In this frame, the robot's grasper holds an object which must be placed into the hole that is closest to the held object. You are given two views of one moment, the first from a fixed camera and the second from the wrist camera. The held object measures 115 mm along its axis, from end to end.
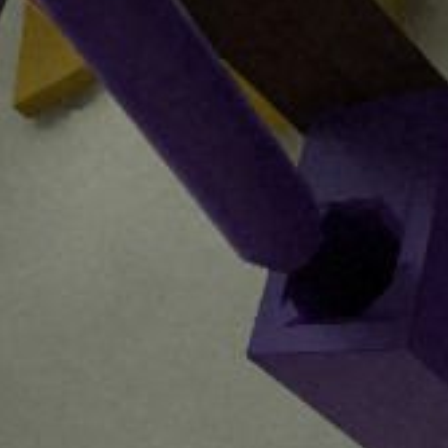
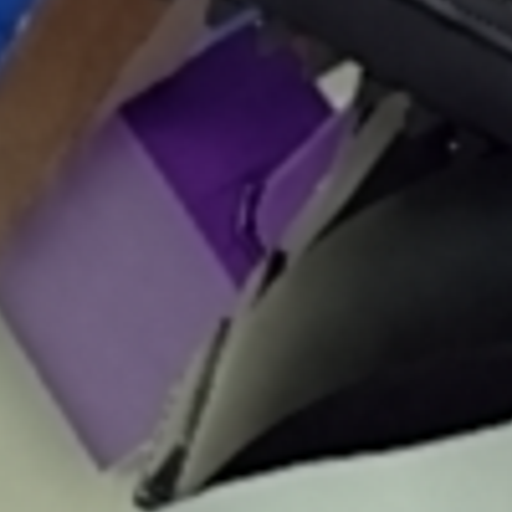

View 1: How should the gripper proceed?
Tilt the object's rear end 8° toward the bottom of the picture and 6° to the far side, pivoting on its leading end. Move the object 2 mm toward the top of the picture and 2 mm to the near side. Then slide it straight in.
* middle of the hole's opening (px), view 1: (344, 259)
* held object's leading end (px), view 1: (290, 243)
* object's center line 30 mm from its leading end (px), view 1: (152, 57)
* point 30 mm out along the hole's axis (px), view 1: (165, 97)
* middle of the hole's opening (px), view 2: (302, 220)
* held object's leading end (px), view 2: (290, 230)
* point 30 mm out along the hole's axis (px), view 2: (388, 147)
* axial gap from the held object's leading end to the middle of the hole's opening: 5 mm
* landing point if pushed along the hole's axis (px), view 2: (278, 240)
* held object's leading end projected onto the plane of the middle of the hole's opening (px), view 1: (316, 266)
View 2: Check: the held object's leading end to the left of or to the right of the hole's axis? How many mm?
left, 3 mm
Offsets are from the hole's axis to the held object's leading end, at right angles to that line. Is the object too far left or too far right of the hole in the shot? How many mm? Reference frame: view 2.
Left, 3 mm
